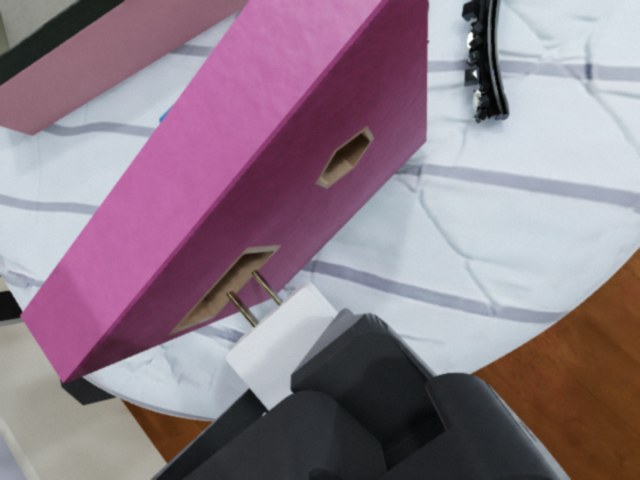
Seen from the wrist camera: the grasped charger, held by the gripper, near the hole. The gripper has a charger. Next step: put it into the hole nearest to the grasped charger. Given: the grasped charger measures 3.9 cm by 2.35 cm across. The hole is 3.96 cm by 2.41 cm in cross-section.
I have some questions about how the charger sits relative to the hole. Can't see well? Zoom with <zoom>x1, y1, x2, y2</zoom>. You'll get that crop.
<zoom>100, 170, 320, 390</zoom>
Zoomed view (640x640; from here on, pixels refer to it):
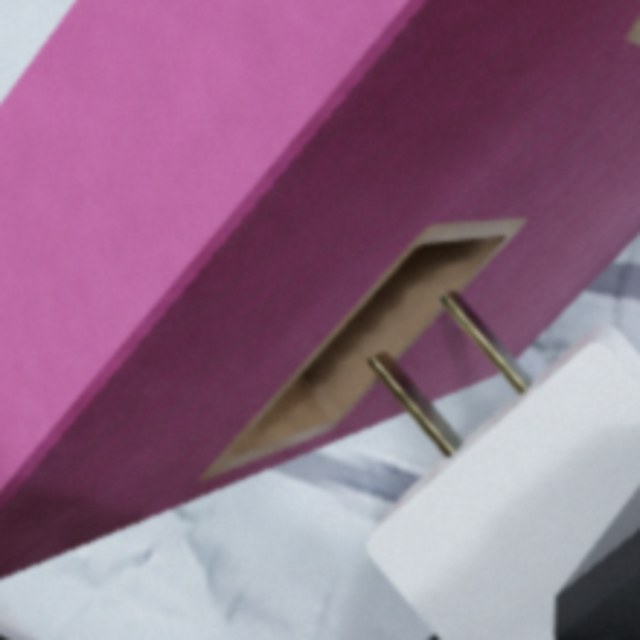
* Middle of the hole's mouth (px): (372,342)
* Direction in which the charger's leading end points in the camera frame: [-0.66, -0.75, 0.03]
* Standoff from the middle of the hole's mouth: 1 mm
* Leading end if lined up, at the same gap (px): (379,350)
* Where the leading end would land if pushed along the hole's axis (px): (403,316)

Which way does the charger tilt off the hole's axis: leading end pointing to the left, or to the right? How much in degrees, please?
1° left

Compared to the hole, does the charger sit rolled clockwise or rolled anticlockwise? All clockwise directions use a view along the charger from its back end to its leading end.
Clockwise

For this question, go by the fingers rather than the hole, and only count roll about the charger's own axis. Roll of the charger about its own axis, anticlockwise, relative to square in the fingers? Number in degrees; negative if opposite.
-10

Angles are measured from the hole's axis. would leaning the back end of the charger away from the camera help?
no

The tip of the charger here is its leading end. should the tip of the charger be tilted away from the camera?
yes

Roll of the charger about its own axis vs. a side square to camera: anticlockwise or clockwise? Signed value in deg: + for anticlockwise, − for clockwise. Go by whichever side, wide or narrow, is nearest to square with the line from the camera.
+14
